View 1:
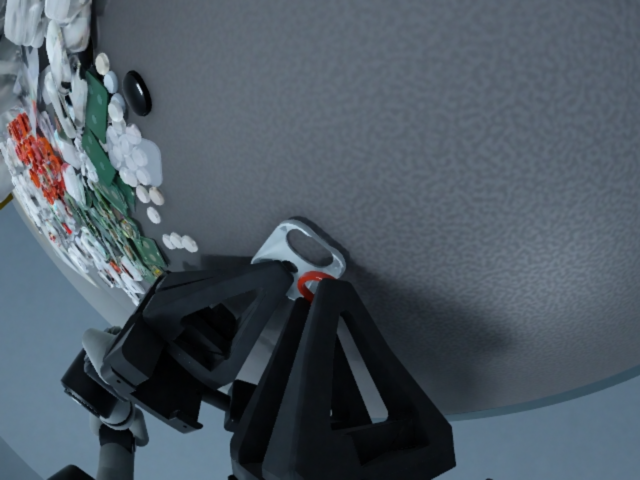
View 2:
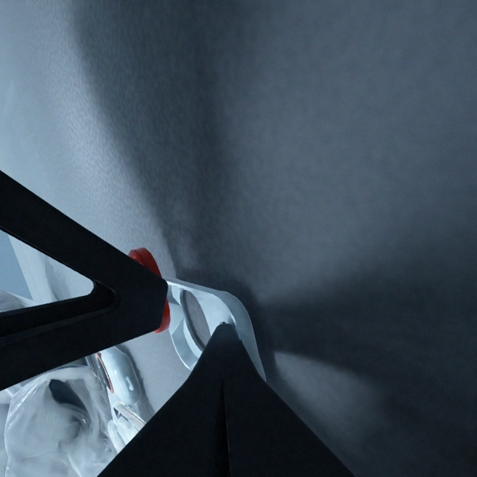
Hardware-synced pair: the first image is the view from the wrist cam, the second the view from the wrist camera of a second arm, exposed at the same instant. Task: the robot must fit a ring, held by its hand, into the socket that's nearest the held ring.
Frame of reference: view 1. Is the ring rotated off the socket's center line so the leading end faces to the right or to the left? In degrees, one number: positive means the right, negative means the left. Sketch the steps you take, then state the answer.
Leading end at [328, 290]
10 mm back along its center line: [321, 308]
If it were straight, that would be at [320, 307]
The difference has a component of 1.5 px to the right
At about 2.29 px/mm, that's 1.5 / 2.29 = 0.7 mm
Its tail end leans asin(0.7 / 10) = 4° that way, so its leading end points to the left
Answer: -4
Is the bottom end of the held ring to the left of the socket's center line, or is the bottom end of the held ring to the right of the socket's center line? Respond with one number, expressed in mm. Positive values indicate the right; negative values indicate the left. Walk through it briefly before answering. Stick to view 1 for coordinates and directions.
Leading end at [328, 290], socket at [292, 267]
Gap along the axis ≈ 6.1 mm
Pushed straight in, it lands at [333, 280]
Its miss has a component of 42.0 px to the right
Scale that way ≈ 2.09 px/mm
Offset = 42.0 / 2.09 = 20.1 mm
Answer: 20.1
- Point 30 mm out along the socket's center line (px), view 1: [262, 315]
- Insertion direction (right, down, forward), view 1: [0.38, -0.63, 0.68]
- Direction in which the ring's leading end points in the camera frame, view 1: [0.32, -0.66, 0.68]
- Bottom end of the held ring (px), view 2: [154, 288]
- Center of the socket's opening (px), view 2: [200, 337]
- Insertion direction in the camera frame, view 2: [0.79, -0.31, 0.53]
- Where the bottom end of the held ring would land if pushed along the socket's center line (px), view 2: [170, 281]
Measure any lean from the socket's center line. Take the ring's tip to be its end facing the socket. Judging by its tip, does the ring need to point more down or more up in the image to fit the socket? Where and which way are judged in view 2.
up
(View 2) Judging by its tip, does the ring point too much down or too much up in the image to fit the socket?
down
